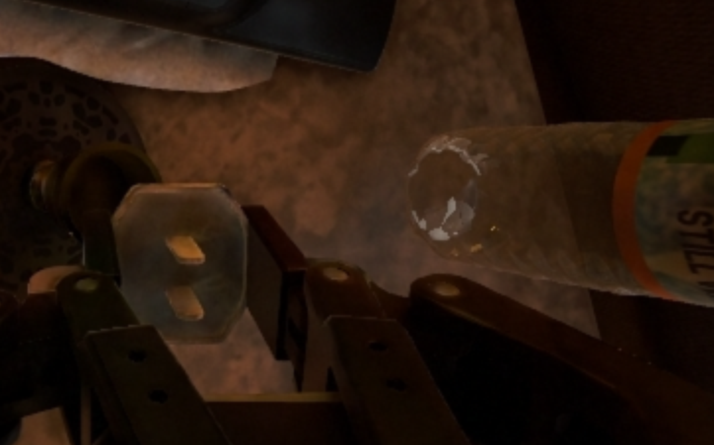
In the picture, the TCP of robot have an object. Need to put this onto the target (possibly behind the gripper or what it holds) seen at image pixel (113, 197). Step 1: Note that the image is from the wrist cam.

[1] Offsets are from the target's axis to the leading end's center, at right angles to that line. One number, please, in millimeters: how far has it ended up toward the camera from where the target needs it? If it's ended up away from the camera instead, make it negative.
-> -14 mm

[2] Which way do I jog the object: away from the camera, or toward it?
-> toward

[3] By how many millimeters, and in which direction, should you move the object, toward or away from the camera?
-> 14 mm toward the camera

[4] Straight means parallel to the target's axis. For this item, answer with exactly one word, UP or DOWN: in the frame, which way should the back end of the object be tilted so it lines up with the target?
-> UP

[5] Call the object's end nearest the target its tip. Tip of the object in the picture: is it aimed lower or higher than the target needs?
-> higher

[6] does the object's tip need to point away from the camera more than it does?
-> no

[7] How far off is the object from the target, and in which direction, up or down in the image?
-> 12 mm down

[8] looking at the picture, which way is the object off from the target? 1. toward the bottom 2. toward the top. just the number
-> 1
